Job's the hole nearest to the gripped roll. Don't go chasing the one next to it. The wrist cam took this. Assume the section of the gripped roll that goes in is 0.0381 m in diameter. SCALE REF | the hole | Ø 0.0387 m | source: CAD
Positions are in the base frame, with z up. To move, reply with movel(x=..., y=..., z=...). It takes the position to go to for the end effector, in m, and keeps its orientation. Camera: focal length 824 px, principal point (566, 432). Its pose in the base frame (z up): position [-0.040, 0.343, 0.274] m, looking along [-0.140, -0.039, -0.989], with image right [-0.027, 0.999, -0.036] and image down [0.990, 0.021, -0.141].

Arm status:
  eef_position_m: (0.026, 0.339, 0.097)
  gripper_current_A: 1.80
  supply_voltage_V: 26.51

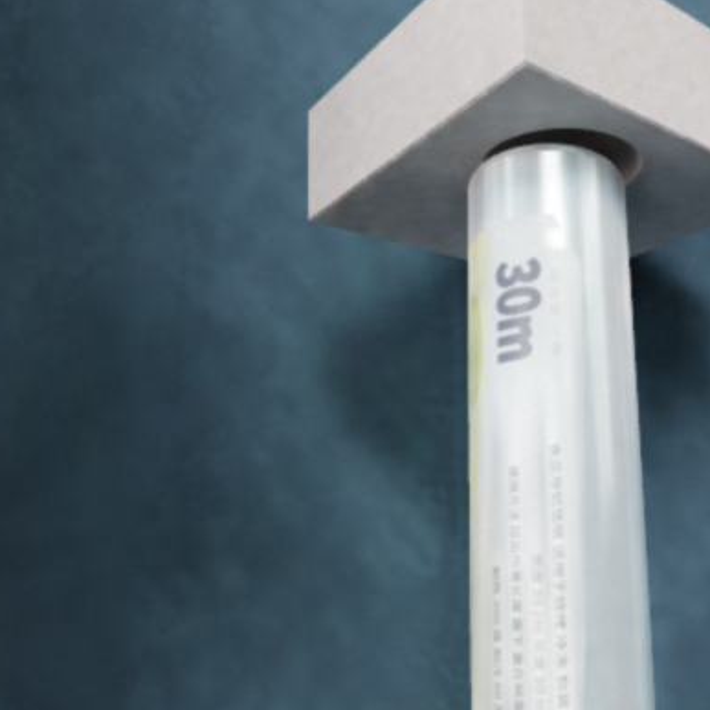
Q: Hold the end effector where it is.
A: movel(x=0.026, y=0.339, z=0.097)

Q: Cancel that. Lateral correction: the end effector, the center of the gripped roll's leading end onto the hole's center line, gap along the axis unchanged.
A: movel(x=0.026, y=0.343, z=0.100)
